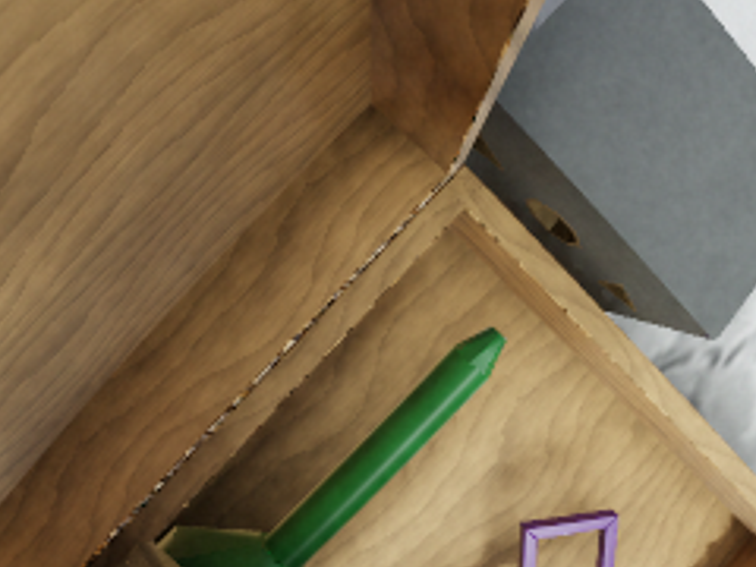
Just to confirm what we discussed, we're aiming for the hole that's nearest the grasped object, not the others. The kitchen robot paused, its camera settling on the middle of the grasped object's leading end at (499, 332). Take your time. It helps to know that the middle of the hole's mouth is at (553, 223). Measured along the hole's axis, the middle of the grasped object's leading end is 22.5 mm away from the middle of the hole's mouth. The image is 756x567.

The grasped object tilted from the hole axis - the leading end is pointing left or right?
Right

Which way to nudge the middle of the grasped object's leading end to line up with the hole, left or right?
Left

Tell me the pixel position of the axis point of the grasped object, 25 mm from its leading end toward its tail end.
(409, 426)

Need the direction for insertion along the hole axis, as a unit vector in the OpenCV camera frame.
[0.66, -0.72, 0.20]

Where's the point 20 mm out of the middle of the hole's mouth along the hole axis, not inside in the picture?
(484, 300)

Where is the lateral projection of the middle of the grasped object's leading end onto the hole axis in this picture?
(476, 309)

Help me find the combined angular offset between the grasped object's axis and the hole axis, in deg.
5
